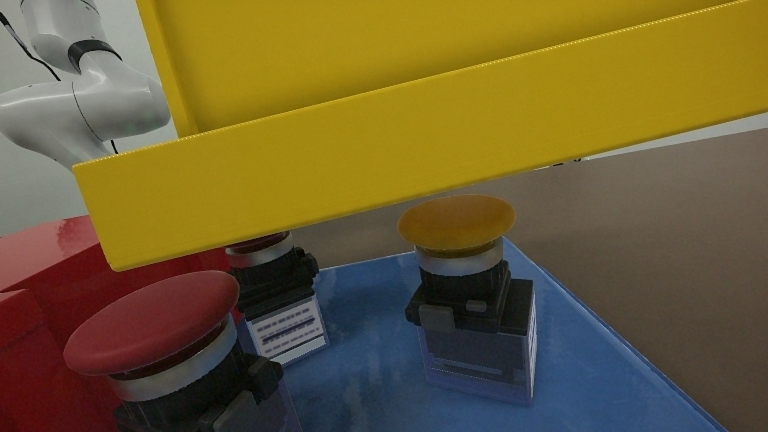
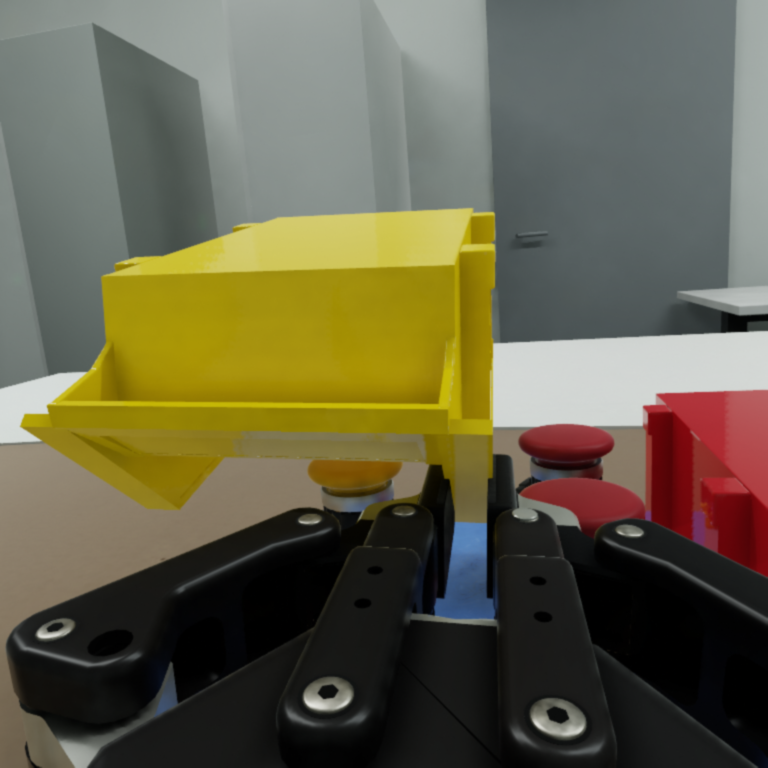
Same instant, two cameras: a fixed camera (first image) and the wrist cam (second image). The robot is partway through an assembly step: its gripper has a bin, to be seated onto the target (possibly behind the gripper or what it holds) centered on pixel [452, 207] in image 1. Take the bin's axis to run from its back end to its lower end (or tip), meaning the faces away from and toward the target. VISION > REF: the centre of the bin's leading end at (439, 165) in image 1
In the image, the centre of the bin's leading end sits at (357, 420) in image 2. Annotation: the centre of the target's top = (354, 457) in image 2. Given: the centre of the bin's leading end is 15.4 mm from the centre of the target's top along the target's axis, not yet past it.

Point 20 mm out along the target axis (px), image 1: (445, 149)
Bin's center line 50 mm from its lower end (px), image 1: (405, 5)
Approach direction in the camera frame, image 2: [0.08, 0.98, 0.19]
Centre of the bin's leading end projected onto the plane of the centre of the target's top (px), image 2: (361, 456)
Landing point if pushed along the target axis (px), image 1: (445, 210)
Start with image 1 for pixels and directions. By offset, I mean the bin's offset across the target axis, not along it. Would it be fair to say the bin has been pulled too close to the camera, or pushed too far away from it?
pulled
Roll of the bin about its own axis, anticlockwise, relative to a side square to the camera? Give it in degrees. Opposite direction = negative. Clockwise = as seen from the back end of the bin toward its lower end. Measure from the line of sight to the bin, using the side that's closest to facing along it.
11
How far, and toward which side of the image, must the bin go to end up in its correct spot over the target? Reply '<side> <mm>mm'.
right 2mm
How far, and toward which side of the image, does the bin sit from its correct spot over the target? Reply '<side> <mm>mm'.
left 2mm
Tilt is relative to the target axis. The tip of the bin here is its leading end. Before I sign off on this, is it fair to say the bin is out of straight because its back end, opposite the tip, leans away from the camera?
Yes
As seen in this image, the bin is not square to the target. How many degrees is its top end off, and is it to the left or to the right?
5 degrees, to the left
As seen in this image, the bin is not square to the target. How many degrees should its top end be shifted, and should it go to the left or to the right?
5 degrees, to the right
